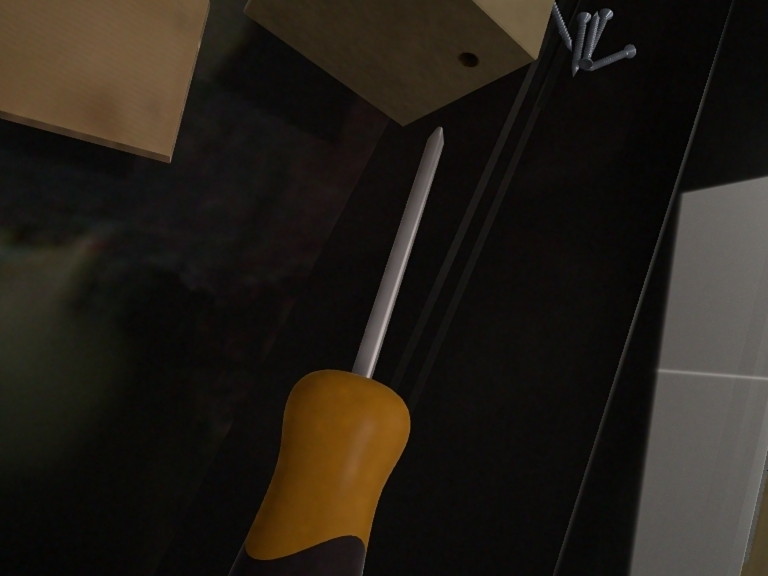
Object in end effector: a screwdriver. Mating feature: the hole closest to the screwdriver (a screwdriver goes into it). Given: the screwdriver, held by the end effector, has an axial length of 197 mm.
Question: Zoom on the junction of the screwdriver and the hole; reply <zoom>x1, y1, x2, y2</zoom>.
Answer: <zoom>330, 0, 570, 240</zoom>
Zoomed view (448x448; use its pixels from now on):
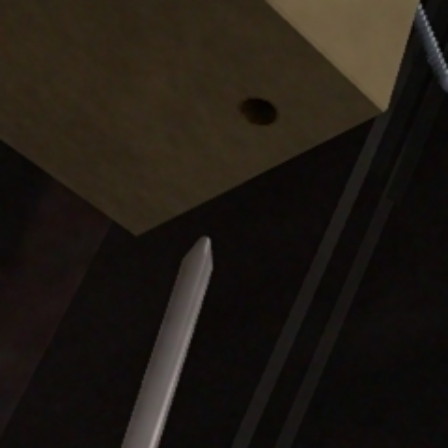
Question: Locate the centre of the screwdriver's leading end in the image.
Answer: [205, 240]
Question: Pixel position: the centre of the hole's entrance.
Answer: [258, 111]
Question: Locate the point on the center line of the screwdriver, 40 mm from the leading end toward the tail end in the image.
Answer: [143, 433]
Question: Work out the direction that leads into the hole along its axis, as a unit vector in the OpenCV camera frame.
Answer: [0.31, -0.92, 0.24]
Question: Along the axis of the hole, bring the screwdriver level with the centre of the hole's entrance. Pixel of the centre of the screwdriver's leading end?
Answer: [244, 124]
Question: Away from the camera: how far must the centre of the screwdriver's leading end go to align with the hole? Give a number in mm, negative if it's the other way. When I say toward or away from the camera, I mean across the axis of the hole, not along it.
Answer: -4.1
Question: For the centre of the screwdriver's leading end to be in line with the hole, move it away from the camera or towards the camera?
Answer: towards
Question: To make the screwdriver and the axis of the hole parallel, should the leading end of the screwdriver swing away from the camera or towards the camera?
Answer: towards
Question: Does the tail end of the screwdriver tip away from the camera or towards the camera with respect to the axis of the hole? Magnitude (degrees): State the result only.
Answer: towards, 13 degrees
